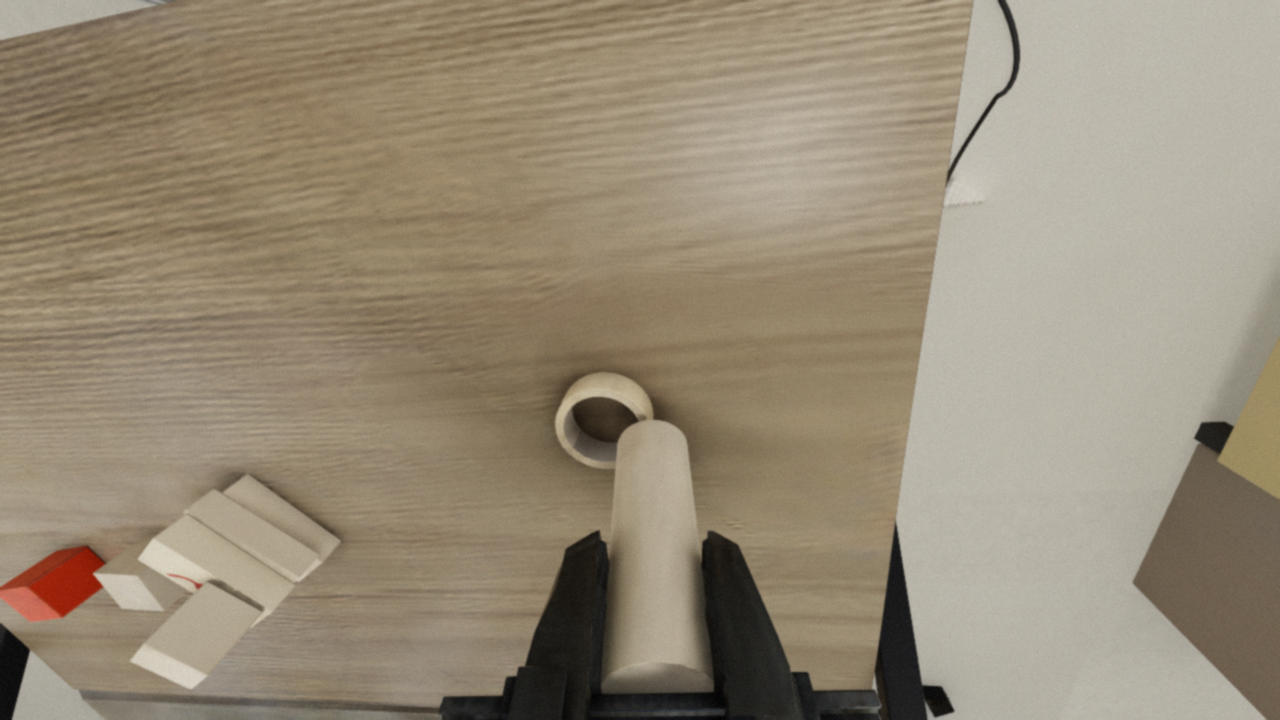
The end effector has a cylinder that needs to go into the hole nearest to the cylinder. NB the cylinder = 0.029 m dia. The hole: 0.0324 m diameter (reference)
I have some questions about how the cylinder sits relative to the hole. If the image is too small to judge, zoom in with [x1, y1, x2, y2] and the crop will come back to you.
[440, 310, 850, 720]
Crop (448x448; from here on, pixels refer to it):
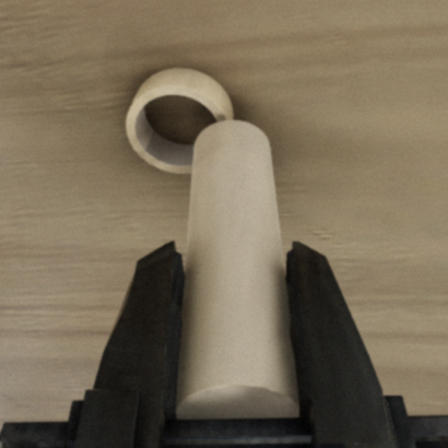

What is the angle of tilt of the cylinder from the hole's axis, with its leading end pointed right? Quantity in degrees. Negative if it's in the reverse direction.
-7

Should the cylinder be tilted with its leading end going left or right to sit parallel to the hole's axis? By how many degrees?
7° right

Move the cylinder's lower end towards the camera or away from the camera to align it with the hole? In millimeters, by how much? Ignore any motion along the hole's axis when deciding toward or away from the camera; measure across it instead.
0.6 mm towards

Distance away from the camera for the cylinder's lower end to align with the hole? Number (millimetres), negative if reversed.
-0.6

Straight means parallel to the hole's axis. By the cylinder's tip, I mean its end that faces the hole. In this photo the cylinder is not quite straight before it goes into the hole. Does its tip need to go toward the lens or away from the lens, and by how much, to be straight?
Away from the lens, 3°

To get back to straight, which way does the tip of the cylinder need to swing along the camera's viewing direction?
Away from the camera

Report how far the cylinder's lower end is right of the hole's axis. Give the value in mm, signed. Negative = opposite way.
+22.0

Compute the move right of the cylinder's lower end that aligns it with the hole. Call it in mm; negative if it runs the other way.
-22.0
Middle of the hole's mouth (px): [177, 131]
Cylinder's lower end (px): [231, 149]
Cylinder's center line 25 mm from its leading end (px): [233, 199]
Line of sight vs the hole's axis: 36°
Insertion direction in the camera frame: [0.11, -0.43, 0.89]
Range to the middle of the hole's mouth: 19.4 cm
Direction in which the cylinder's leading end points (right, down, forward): [0.01, -0.51, 0.86]
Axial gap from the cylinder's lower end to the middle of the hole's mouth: 2.5 mm
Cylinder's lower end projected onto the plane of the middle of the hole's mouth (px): [232, 145]
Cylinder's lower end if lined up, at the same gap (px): [176, 135]
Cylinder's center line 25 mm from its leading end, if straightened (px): [225, 194]
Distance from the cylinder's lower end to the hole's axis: 22.0 mm
